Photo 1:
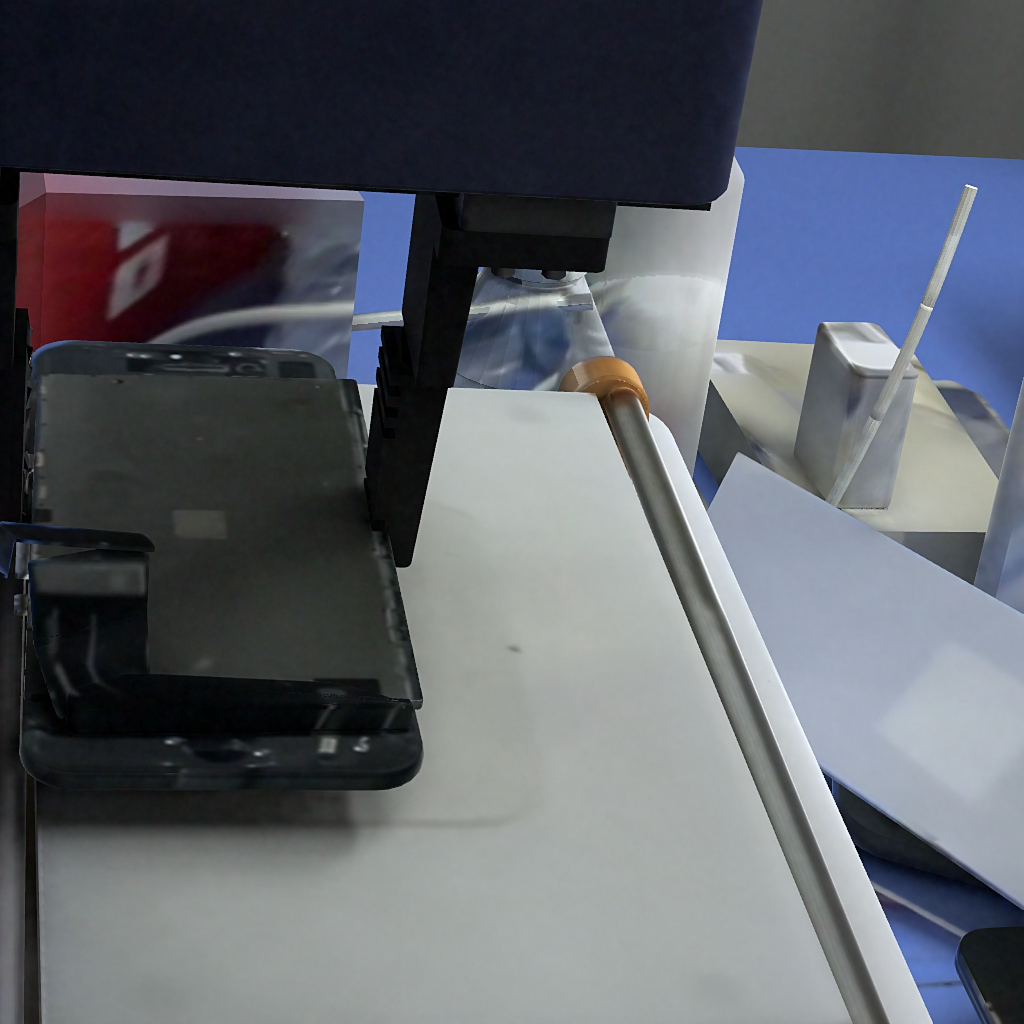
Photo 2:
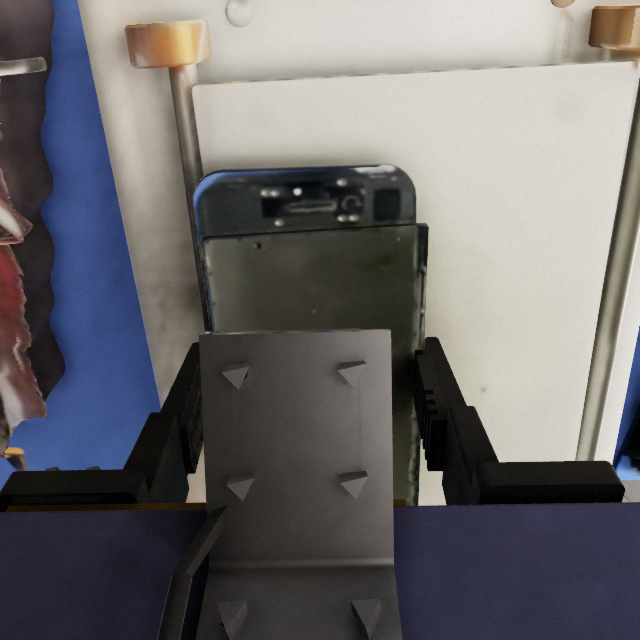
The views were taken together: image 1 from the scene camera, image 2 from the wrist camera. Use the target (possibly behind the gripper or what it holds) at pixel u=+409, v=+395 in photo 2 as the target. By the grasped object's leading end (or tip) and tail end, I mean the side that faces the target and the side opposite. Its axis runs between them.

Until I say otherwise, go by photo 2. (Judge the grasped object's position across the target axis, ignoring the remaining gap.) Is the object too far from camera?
No
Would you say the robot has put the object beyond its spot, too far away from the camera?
No
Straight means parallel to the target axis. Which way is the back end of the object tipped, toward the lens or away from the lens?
Away from the lens
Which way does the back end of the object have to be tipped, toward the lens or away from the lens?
Toward the lens
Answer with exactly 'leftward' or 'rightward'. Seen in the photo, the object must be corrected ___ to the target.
rightward
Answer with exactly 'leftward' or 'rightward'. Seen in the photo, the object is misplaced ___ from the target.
leftward
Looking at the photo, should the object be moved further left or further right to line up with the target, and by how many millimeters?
Further right, 28 mm
